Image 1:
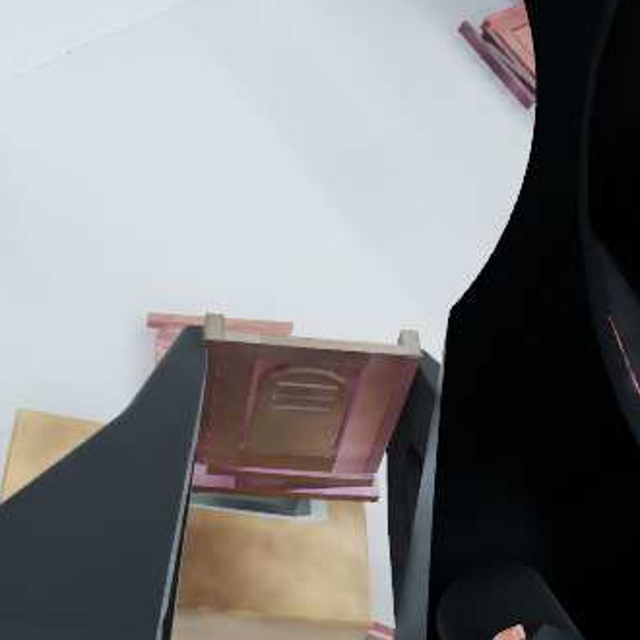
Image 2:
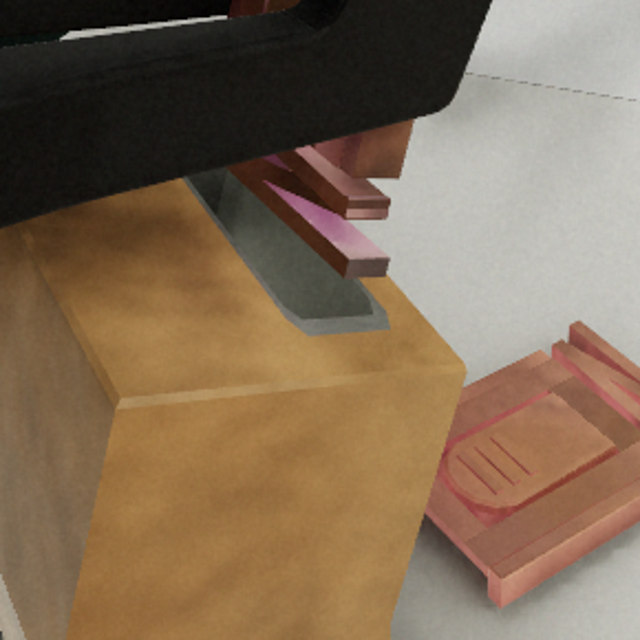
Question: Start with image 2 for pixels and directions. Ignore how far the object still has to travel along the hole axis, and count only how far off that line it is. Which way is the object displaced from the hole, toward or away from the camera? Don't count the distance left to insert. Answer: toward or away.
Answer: toward
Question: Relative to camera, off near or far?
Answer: Near
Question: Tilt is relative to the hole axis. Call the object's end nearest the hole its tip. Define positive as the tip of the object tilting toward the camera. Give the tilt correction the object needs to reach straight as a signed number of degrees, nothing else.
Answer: -4.9
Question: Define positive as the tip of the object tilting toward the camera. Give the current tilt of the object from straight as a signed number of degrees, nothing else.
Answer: 4.9
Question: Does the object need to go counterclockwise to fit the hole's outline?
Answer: No
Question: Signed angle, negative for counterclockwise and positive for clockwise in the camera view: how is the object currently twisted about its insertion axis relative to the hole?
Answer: -1.7°
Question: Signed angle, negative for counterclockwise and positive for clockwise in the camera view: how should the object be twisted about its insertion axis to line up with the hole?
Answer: 1.7°
